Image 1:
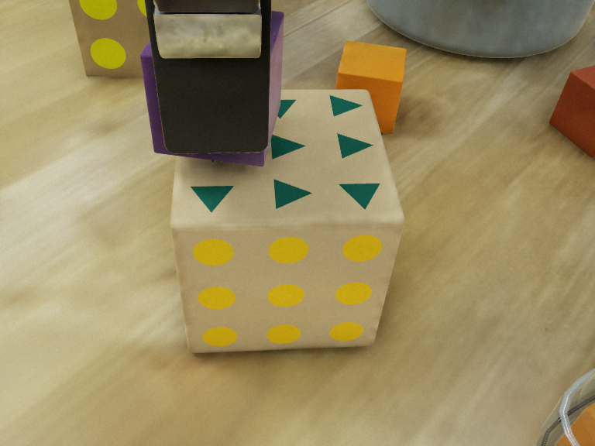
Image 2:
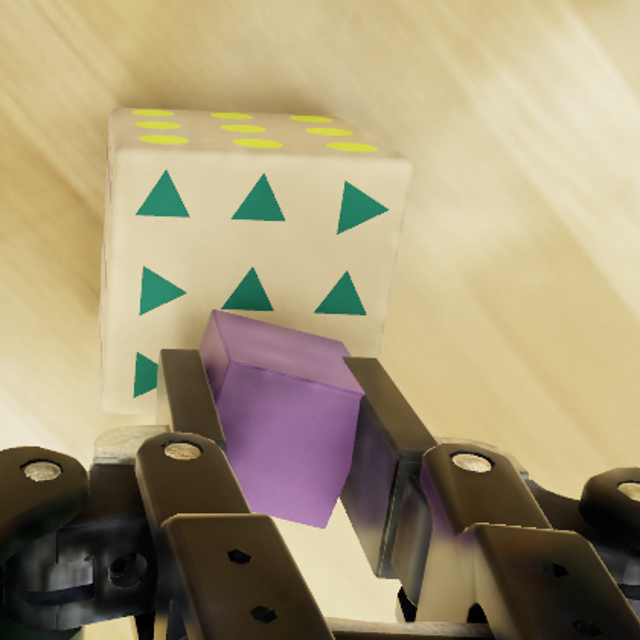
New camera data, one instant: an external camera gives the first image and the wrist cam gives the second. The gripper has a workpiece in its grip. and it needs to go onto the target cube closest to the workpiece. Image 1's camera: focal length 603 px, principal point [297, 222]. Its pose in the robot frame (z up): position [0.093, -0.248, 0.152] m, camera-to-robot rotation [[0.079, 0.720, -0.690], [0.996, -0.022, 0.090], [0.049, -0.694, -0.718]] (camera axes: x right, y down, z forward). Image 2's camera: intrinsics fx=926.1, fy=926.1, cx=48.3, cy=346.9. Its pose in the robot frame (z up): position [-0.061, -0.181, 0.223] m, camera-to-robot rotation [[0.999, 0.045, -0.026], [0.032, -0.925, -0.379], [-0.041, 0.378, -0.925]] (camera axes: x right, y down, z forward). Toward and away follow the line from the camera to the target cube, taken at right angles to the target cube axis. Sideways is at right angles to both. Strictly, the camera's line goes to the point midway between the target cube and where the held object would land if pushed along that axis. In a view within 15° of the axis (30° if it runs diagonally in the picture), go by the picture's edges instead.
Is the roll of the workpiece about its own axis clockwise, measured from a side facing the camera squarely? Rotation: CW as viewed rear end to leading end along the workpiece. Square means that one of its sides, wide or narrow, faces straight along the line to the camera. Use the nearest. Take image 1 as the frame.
yes
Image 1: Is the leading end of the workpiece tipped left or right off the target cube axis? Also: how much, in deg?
0°
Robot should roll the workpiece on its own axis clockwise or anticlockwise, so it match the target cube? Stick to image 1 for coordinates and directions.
anticlockwise
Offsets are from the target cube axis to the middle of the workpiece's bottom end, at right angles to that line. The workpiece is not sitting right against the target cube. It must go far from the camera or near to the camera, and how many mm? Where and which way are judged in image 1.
Far from the camera, by 2.1 mm.
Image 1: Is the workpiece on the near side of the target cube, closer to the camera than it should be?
Yes
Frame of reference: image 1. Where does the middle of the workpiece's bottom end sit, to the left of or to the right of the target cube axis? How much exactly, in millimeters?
left, 15.4 mm
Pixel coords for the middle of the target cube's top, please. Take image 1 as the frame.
[282, 146]
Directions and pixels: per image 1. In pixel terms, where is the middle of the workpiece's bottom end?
[220, 128]
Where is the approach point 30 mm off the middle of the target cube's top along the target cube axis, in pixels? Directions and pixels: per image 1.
[287, 38]
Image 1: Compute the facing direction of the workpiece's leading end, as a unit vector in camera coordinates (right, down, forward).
[-0.05, 0.70, 0.71]
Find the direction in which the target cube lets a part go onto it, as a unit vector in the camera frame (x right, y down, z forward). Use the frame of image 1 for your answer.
[-0.05, 0.69, 0.72]
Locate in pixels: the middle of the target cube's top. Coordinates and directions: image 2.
[249, 295]
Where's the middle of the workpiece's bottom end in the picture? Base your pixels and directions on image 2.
[255, 385]
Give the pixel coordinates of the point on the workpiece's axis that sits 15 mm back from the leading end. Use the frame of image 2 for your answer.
[268, 420]
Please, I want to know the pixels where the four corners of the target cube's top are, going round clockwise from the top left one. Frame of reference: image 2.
[116, 148], [417, 160], [368, 427], [100, 415]
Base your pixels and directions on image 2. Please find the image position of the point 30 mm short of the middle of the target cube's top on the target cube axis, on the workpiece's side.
[279, 356]
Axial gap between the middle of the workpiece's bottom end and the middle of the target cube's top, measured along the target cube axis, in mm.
7.2 mm
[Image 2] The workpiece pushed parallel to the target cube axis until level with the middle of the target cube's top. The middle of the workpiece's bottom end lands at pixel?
[249, 370]
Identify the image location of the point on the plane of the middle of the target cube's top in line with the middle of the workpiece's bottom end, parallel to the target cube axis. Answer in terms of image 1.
[221, 151]
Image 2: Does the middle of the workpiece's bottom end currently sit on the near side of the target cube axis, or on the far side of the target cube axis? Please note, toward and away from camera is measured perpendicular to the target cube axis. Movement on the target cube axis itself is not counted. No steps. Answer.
far side
